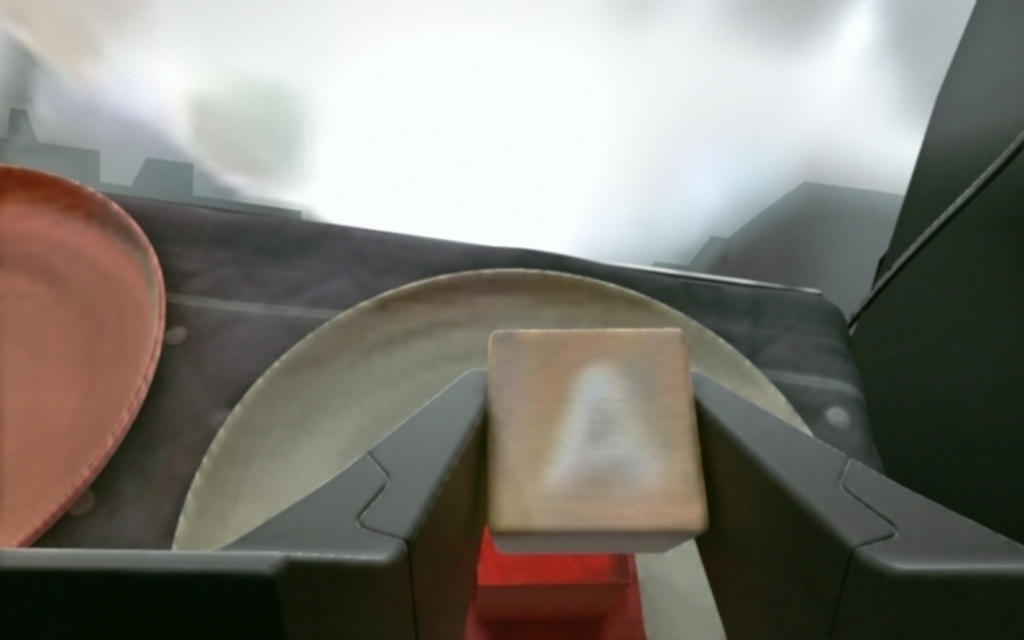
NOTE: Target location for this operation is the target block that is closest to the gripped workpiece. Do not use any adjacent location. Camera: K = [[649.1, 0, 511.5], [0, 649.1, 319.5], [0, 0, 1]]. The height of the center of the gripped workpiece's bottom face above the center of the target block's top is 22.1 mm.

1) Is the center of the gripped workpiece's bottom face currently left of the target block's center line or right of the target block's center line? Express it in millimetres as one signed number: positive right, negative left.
2.7
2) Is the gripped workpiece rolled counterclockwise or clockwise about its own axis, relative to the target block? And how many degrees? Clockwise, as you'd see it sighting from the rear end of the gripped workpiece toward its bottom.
1° clockwise
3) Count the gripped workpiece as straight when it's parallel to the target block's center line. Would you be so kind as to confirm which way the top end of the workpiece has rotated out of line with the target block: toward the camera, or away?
Toward
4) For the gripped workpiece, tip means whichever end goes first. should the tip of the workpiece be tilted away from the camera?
no
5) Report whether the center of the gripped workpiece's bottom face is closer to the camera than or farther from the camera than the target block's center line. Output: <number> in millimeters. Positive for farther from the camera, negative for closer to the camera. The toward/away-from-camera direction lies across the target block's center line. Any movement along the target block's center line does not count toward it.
0.0
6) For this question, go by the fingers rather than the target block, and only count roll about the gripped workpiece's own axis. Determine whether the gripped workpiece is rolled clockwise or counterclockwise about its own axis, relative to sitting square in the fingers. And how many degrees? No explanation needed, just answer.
1° counterclockwise
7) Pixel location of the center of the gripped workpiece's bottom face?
(578, 468)
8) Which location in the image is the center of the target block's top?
(550, 508)
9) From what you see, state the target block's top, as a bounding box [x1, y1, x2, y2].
[477, 442, 632, 585]
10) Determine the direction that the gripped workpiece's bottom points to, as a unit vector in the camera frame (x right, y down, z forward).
[0.02, 0.42, 0.91]
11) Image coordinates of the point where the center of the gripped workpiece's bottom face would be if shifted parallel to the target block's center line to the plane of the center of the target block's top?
(563, 513)
